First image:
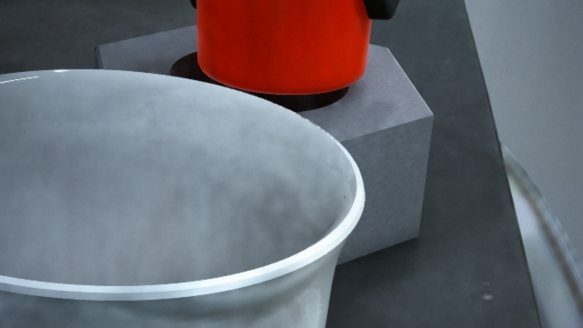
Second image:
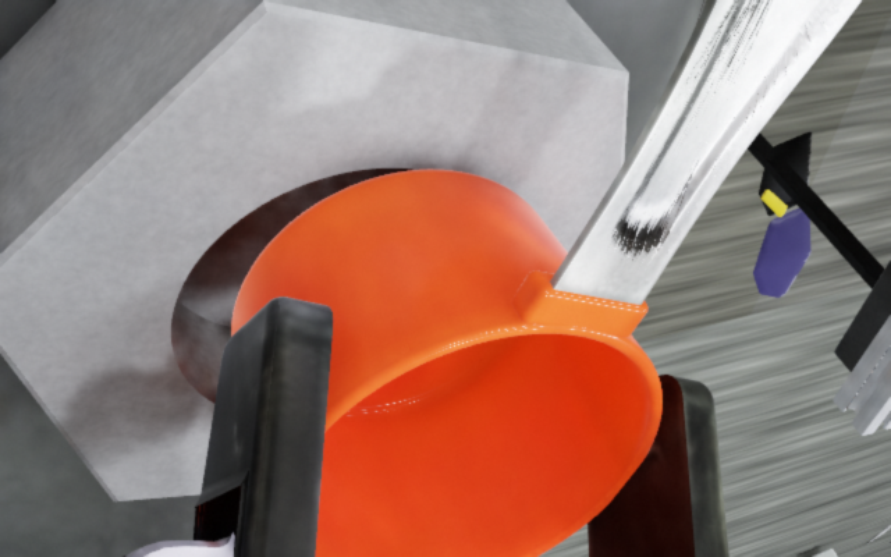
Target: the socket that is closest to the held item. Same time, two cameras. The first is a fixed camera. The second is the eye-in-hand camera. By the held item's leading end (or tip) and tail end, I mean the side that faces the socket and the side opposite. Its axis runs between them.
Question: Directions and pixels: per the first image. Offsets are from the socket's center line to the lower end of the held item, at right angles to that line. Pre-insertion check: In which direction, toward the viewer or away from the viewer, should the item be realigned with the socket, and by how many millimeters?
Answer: Toward the viewer, 2.2 mm

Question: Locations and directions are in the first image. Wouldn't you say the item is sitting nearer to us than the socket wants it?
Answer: No

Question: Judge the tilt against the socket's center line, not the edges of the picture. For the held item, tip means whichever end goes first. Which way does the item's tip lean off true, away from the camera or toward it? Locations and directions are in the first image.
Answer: Toward

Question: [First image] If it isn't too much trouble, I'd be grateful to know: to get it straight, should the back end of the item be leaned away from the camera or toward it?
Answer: Toward

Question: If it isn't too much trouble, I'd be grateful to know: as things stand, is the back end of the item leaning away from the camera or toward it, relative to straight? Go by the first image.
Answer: Away

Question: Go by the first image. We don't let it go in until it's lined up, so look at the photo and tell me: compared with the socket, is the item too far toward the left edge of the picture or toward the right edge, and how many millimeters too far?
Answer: Toward the right edge, 6.4 mm

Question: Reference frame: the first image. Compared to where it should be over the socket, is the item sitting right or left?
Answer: right

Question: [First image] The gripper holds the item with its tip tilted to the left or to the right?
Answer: The tip is tilted to the right.

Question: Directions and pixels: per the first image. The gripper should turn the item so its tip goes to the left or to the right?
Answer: So the tip goes to the left.

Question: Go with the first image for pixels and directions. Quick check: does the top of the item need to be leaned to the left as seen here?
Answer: No.
